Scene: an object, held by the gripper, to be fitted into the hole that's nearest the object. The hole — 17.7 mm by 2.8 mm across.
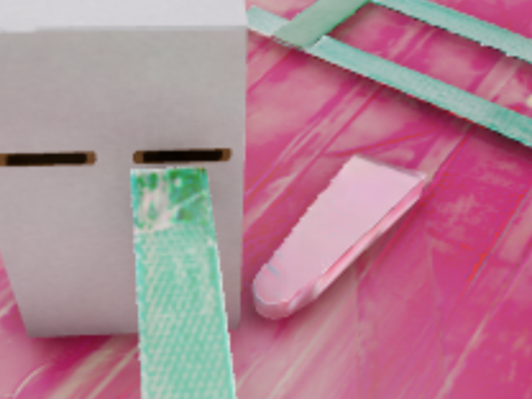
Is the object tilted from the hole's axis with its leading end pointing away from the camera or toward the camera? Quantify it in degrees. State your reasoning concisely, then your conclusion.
If it were straight, the object would be seen about 37° from end-on
It's seen about 40° from end-on
Its tail end leans 40 - 37 = 3° away from the camera, so its leading end points toward the camera
Answer: toward, 3 deg
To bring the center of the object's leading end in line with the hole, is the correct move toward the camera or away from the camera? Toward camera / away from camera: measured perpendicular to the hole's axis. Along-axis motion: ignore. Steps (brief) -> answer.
Leading end at [168, 169], hole at [182, 156]
Gap along the axis ≈ 12.5 mm
Pushed straight in, it lands at [167, 132]
Its miss has a component of 24.1 px toward the camera
Scale that way ≈ 4.07 px/mm
Offset = 24.1 / 4.07 = 5.9 mm
Answer: away
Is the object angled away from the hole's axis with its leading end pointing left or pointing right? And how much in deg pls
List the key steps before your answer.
Leading end at [168, 169]
30 mm back along its center line: [174, 281]
If it were straight, that would be at [172, 275]
The difference has a component of 1.9 px right
At about 5.49 px/mm, that's 1.9 / 5.49 = 0.3 mm
Its tail end leans asin(0.3 / 30) = 1° that way, so its leading end points left
Answer: left, 1 deg
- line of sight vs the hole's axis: 36 deg
